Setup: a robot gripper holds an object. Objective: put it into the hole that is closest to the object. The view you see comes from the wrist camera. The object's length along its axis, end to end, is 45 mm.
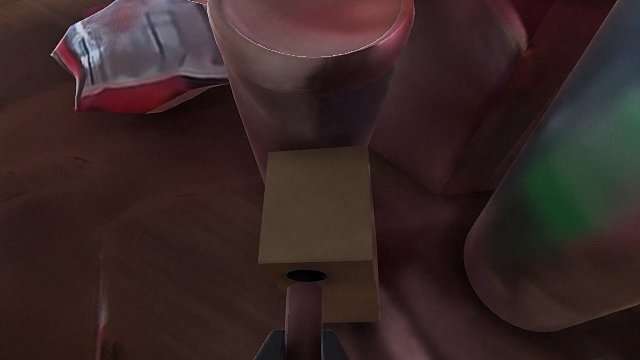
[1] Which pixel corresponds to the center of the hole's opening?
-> [306, 276]

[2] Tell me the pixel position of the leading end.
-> [304, 289]

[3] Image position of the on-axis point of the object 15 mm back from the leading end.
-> [303, 345]

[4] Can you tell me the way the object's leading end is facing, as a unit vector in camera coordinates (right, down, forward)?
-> [0.01, -0.81, 0.58]

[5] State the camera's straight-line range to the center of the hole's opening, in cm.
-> 12.2 cm

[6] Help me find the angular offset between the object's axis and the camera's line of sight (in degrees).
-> 69°

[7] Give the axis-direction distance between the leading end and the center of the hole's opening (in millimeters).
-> 3.3 mm

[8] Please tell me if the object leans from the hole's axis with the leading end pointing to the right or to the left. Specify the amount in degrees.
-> 0°

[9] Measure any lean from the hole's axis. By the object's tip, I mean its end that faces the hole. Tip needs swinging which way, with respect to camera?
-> Toward the camera.

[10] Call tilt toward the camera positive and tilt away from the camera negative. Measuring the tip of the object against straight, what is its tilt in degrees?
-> -6°
